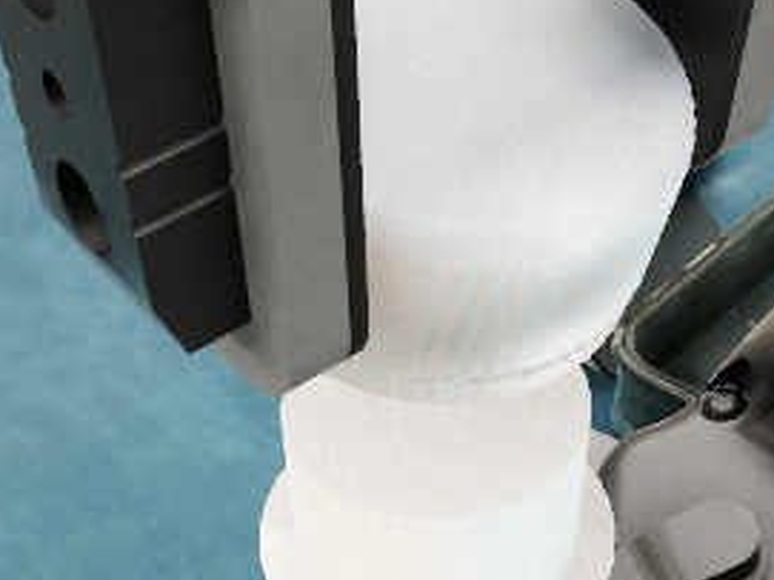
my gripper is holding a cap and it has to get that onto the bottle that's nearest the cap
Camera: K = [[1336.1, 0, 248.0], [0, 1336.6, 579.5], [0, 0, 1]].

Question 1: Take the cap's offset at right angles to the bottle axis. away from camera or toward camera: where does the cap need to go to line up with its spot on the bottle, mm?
toward camera, 8.9 mm

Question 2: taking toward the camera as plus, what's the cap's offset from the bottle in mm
-8.9 mm

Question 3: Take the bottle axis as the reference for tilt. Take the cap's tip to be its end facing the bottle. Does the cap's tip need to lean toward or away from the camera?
It needs to lean toward the camera.

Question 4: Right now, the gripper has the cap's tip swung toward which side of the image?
Left

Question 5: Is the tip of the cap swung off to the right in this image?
No.
